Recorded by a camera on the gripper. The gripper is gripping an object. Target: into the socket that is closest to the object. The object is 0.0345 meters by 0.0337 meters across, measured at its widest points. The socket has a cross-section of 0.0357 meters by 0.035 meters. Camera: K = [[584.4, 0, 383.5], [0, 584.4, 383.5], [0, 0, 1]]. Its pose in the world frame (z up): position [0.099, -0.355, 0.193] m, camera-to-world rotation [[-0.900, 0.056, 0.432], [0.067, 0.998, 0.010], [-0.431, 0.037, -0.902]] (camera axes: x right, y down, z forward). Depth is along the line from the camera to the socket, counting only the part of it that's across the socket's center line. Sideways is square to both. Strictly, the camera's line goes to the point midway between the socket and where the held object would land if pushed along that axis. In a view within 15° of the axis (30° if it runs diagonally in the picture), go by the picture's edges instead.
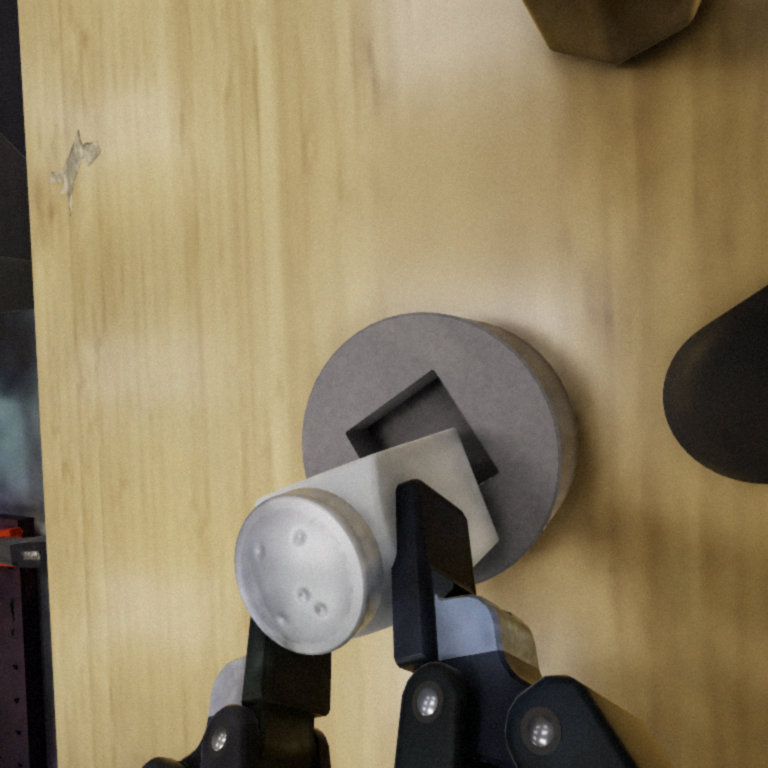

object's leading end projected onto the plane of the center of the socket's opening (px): [426, 499]
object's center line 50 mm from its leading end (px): [336, 551]
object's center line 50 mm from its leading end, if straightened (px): [341, 550]
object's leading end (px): [425, 500]
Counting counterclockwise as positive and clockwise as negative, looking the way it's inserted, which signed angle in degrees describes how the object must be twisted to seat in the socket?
12°
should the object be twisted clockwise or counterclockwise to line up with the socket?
counterclockwise
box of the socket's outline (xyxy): [344, 368, 500, 531]
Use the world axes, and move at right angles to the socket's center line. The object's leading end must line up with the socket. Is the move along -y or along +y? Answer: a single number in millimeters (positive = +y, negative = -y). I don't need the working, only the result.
-14
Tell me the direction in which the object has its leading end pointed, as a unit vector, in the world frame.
[-0.02, -0.01, -1.00]
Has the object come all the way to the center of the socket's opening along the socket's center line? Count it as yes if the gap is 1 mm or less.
yes
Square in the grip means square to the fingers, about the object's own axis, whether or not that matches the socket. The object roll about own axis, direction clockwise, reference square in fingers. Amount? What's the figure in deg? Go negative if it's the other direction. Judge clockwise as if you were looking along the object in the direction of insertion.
2
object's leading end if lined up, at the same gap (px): [417, 451]
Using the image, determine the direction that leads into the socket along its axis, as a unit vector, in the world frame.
[0.00, 0.00, -1.00]
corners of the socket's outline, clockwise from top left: [344, 432], [433, 368], [500, 473], [402, 531]
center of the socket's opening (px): [417, 451]
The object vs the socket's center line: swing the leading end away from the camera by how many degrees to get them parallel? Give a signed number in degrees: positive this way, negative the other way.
1
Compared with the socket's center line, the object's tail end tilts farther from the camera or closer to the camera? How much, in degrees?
farther, 1 degree
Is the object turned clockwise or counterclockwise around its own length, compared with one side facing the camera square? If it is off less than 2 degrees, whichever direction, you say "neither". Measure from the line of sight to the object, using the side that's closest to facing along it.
clockwise
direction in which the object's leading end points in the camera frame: [0.45, -0.05, 0.89]
